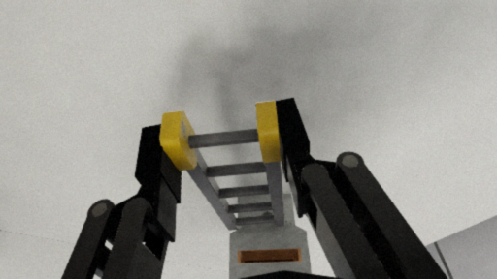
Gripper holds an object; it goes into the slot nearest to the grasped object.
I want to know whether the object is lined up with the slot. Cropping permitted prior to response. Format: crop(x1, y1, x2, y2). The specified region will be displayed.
crop(210, 99, 390, 279)
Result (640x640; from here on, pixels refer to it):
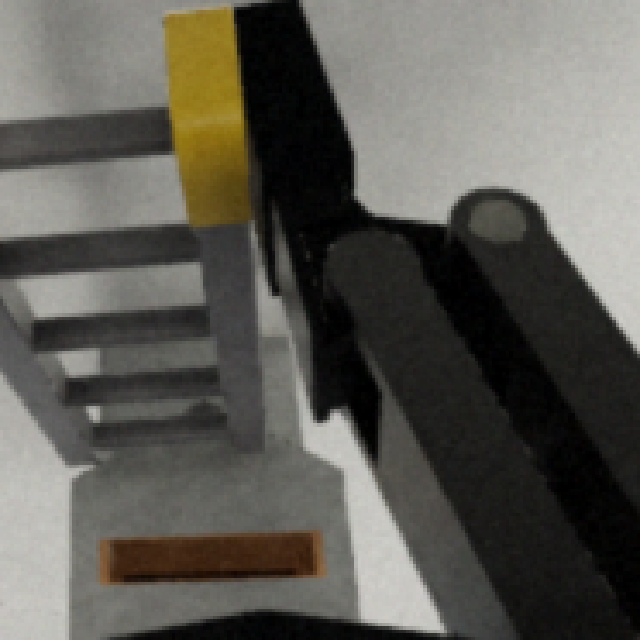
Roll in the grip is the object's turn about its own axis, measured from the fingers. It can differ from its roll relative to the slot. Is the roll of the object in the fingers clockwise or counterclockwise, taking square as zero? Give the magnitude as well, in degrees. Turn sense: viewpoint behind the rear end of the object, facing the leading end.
Clockwise, 6°
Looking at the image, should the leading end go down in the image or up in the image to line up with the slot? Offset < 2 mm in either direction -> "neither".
Down
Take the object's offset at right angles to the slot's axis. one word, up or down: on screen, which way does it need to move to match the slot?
down
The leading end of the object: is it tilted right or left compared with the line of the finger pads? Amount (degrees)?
0°
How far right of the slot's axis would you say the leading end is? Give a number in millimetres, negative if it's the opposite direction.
-6.9
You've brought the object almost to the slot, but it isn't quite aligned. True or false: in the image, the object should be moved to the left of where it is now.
False
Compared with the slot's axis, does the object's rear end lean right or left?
Left
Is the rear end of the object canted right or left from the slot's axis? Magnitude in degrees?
Left, 4°
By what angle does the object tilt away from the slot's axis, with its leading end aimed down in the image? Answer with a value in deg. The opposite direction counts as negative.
0
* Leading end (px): (169, 453)
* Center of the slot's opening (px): (211, 557)
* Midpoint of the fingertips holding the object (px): (50, 125)
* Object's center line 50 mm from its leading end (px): (134, 360)
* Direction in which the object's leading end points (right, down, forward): [0.12, 0.51, 0.85]
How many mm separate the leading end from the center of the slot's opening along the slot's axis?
Unclear when looking along the axis: roughly 0 to 13 mm. A side view would settle it.
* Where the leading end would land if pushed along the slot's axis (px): (170, 458)
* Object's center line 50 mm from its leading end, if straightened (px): (160, 362)
